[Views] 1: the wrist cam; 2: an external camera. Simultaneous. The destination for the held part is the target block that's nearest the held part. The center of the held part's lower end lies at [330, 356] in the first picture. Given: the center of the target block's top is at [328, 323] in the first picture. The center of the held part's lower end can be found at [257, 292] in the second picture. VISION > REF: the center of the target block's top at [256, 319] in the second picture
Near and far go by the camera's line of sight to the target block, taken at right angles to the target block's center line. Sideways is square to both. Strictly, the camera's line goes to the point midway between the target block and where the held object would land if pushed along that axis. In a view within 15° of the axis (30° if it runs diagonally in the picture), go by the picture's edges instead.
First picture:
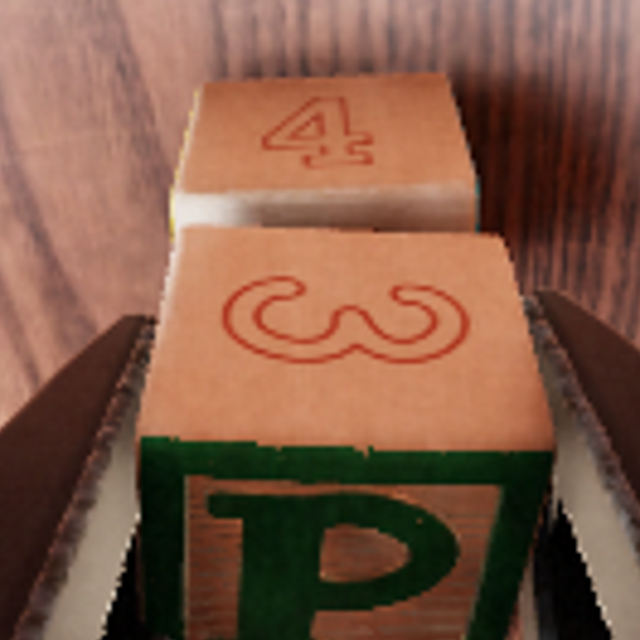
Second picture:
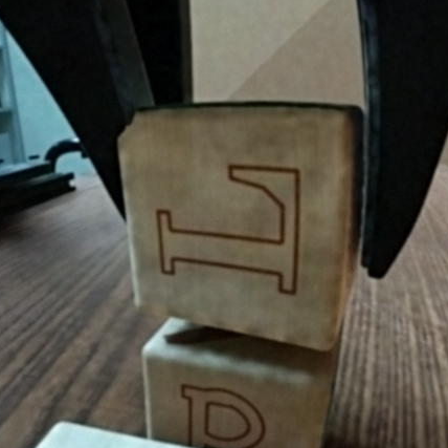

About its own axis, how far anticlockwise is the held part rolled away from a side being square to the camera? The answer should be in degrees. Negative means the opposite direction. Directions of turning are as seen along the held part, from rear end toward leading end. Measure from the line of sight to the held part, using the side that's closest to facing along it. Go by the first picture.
-5
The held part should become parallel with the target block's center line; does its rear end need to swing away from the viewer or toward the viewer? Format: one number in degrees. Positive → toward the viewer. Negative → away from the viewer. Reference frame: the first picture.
1
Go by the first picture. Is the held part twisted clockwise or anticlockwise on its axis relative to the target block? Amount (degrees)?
Clockwise, 5 deg
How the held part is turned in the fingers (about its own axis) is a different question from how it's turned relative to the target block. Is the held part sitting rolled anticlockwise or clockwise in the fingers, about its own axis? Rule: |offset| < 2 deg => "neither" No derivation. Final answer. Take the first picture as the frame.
Clockwise
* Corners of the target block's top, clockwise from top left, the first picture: [166, 196], [482, 184], [471, 431], [191, 439]
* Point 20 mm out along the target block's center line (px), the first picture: [330, 453]
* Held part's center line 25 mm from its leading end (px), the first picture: [332, 544]
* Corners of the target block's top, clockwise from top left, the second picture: [201, 279], [347, 298], [336, 383], [138, 346]
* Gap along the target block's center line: 5 mm
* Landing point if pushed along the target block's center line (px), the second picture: [256, 320]
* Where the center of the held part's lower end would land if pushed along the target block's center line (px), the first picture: [330, 326]
